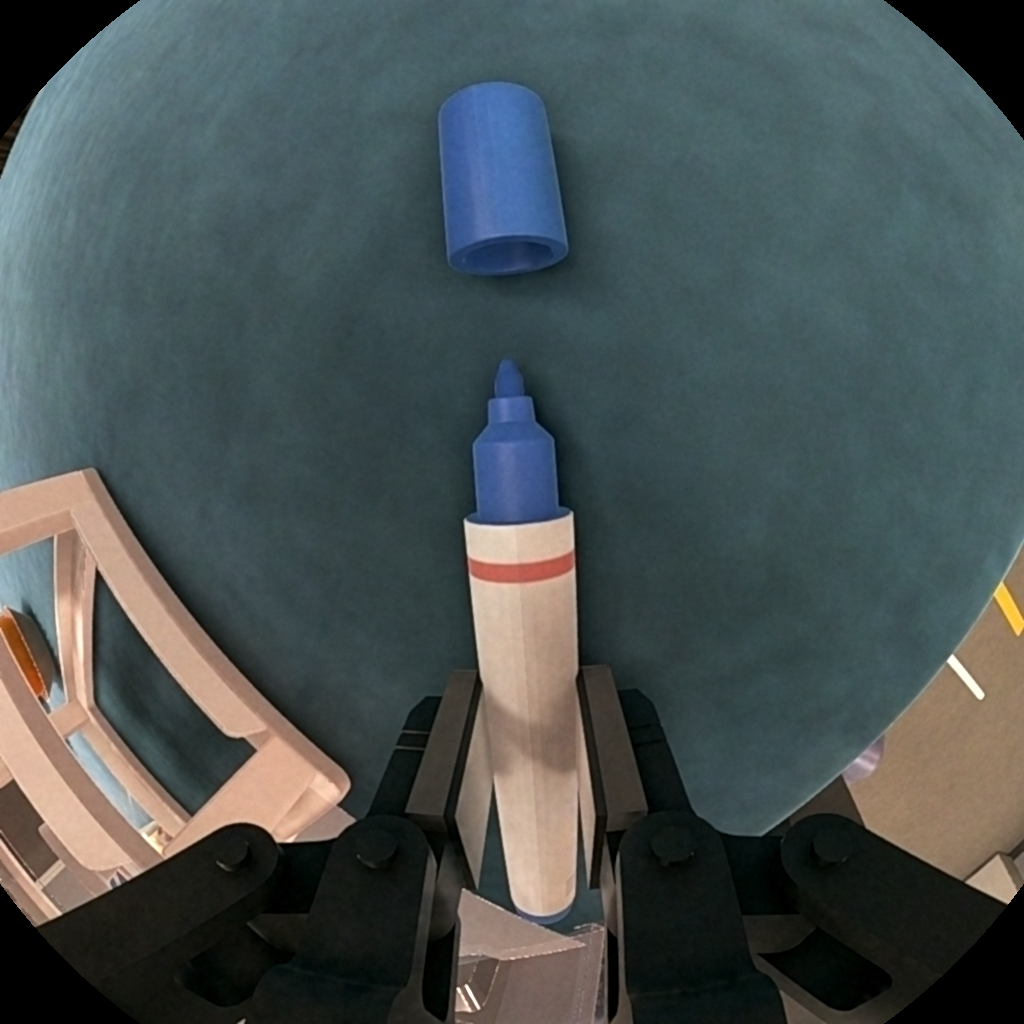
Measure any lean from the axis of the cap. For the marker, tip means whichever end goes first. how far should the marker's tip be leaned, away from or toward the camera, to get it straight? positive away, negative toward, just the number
-4°
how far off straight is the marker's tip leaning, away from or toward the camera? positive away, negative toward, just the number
+4°
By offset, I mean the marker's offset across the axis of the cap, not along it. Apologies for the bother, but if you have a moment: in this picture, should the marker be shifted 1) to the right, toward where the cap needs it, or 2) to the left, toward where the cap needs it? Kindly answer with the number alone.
1
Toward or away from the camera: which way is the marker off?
Away from the camera
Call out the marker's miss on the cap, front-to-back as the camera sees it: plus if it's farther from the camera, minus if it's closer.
+3.7 mm
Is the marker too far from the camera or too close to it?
Too far from the camera, by 3.7 mm.
